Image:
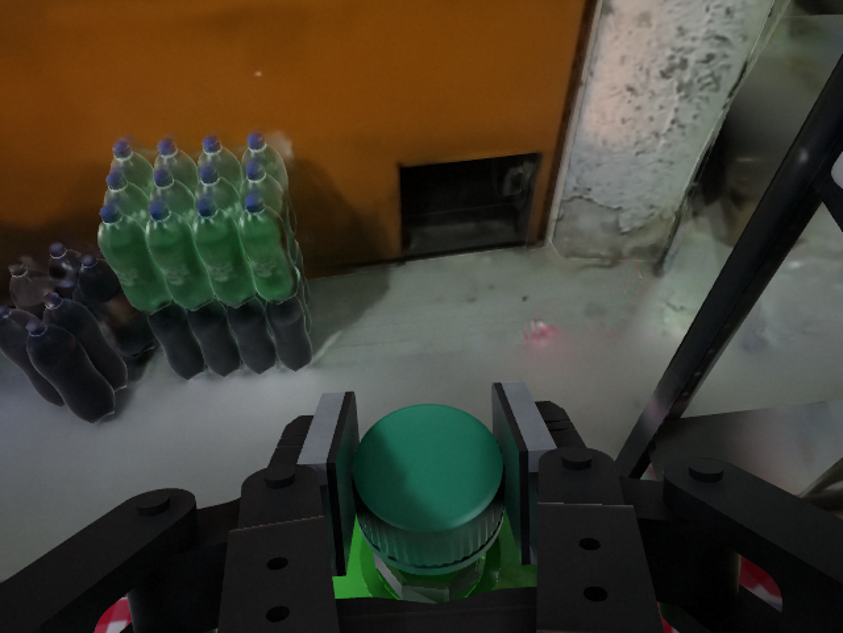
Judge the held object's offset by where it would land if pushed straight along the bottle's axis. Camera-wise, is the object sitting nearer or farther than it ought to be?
farther
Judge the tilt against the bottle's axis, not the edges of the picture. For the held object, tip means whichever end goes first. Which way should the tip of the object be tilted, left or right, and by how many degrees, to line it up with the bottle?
Left, 2 degrees
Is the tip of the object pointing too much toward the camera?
Yes
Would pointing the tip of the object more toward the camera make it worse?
Yes
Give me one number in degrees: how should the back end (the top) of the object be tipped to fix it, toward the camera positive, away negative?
+9°
